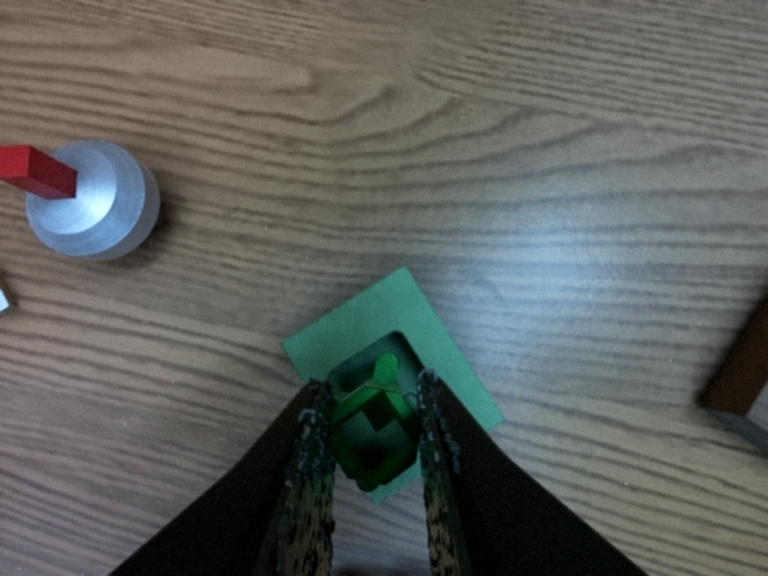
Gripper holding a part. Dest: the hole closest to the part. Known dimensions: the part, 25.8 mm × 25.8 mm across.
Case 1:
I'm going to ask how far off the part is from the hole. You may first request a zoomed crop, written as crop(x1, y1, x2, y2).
crop(210, 250, 510, 550)
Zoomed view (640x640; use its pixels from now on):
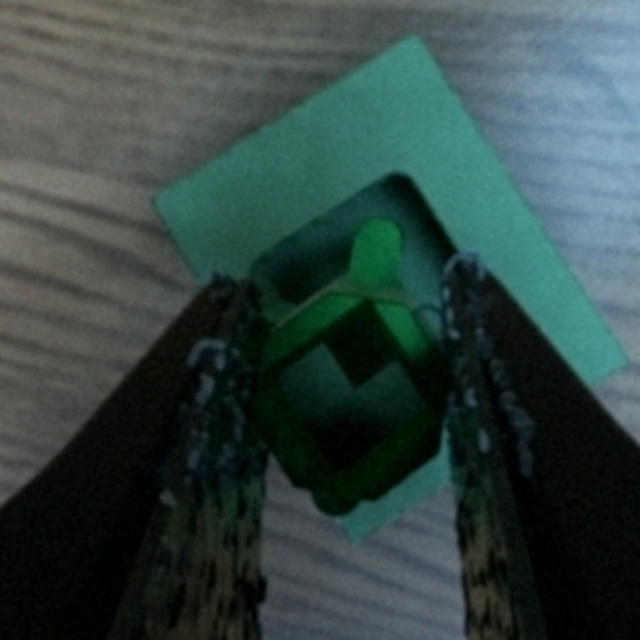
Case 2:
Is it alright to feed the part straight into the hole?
Not yet. Swing the part's back end 2° down in the image, pivoting on its leading end. Roll it 3° clockwise, as seen from its back end. Move the part 1.4 mm right and 5.3 mm up in the image. Then guide it straight in.
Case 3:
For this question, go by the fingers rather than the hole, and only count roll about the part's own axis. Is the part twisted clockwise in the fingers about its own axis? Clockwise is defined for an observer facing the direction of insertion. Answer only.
no
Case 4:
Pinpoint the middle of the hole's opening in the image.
[373, 298]
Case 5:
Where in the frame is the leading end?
[364, 336]
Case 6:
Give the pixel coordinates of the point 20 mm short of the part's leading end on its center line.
[359, 355]
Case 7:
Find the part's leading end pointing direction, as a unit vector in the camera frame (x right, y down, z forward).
[0.02, 0.17, 0.98]
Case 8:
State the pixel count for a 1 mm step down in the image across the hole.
7.0
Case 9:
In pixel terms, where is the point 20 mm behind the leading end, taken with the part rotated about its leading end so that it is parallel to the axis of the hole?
[358, 362]
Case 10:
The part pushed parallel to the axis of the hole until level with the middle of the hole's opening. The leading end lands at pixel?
[364, 336]
